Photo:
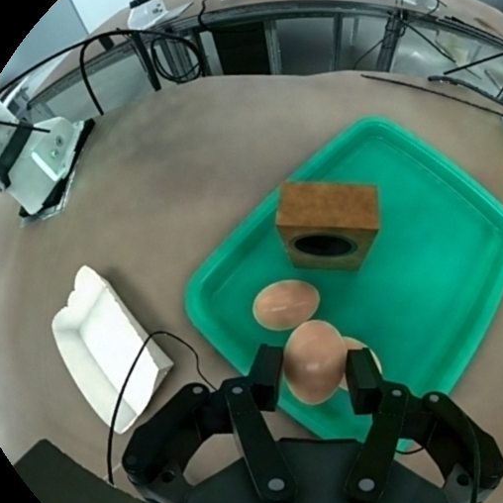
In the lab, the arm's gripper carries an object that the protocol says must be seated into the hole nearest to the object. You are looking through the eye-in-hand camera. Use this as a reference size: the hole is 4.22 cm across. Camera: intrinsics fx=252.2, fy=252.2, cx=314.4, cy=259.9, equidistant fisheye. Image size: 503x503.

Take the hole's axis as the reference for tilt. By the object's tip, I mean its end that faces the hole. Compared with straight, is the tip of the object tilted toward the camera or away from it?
The tip is tilted 6° toward the camera.
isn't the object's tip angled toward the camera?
yes
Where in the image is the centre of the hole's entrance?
(323, 246)
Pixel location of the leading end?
(318, 320)
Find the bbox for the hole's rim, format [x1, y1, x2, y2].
[294, 235, 351, 255]
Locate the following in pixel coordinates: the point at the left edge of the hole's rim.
(294, 245)
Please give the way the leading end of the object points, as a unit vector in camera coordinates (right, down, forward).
[0.08, -0.98, 0.18]
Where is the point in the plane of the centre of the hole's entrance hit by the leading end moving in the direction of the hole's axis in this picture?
(322, 245)
